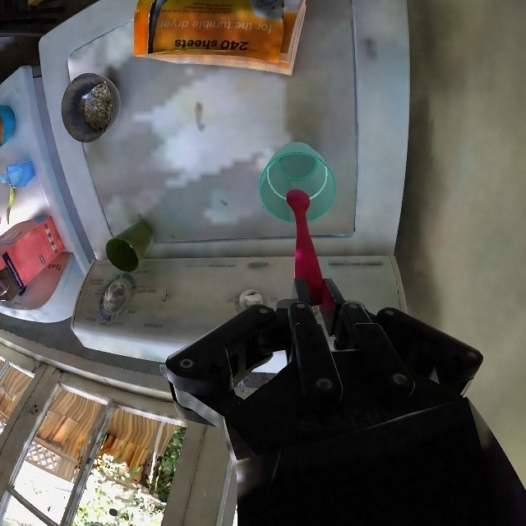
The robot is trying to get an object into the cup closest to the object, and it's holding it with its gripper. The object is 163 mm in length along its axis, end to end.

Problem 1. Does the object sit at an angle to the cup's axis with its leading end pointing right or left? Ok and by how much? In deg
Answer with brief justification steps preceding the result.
Leading end at [297, 189]
50 mm back along its center line: [300, 212]
If it were straight, that would be at [297, 207]
The difference has a component of 3.3 px right
At about 1.05 px/mm, that's 3.3 / 1.05 = 3.1 mm
Its rear end leans asin(3.1 / 50) = 4° that way, so its leading end points left
Answer: Left, 4°
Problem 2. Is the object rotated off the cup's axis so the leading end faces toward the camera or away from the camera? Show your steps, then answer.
Leading end at [297, 189]
50 mm back along its center line: [300, 212]
If it were straight, that would be at [297, 207]
The difference has a component of 5.6 px away from the camera
At about 0.96 px/mm, that's 5.6 / 0.96 = 5.8 mm
Its rear end leans asin(5.8 / 50) = 7° that way, so its leading end points toward the camera
Answer: Toward
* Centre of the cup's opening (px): [297, 189]
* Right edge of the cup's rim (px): [334, 190]
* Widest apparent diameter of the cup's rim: 73 px
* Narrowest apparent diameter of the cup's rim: 68 px
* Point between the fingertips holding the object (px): [311, 292]
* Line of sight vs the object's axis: 26°
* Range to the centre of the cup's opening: 30.1 cm
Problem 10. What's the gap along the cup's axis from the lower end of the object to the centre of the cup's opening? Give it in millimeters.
Unclear from this far: about 0 to 25 mm. A closer look would settle it.
